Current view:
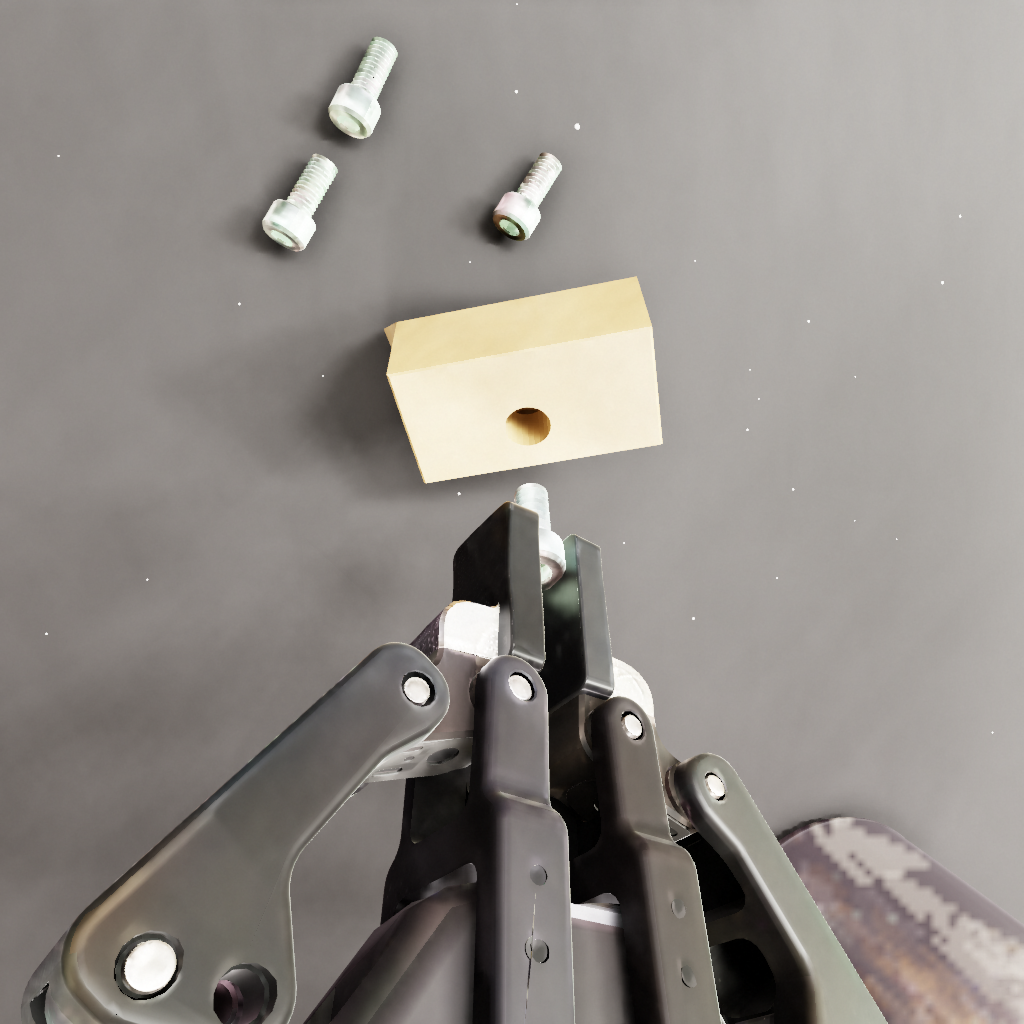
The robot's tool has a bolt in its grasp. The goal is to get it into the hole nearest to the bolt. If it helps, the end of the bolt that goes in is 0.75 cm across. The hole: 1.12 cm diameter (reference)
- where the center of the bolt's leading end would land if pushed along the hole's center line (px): (528, 438)
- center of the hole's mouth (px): (527, 426)
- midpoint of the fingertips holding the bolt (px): (525, 545)
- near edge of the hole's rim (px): (526, 407)
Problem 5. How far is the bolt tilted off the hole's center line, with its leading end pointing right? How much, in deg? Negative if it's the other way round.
-1
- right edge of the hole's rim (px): (550, 425)
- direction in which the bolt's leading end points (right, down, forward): [-0.03, -0.68, 0.74]
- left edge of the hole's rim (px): (504, 428)
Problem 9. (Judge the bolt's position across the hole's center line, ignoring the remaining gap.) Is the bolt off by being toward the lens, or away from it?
Away from the lens, 3.5 mm.
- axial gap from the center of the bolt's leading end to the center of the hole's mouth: 21.9 mm
